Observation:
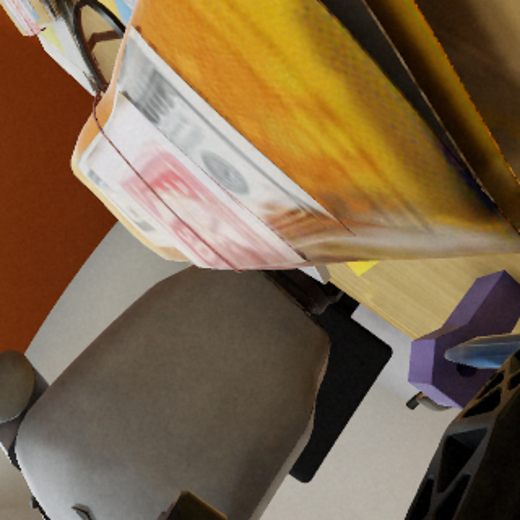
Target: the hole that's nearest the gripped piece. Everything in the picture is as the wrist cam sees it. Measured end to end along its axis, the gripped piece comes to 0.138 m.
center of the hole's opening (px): (467, 365)
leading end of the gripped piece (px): (449, 354)
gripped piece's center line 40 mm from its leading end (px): (514, 348)
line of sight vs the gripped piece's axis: 28 degrees
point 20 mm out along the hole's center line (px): (495, 366)
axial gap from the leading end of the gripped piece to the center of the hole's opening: 1.6 mm
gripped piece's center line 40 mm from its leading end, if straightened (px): (511, 353)
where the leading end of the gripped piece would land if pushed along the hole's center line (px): (447, 354)
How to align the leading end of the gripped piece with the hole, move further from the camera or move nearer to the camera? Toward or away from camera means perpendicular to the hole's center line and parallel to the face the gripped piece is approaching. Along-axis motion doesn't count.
further
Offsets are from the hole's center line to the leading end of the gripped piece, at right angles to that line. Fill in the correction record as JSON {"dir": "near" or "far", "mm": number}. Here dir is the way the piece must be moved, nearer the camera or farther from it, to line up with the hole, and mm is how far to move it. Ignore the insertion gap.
{"dir": "far", "mm": 8.2}
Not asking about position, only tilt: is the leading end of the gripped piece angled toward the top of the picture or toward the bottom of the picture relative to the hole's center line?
down
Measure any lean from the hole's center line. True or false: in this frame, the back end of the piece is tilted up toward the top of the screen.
True
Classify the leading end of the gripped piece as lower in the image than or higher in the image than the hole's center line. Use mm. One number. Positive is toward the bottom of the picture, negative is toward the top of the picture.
-3.9
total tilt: 3 degrees
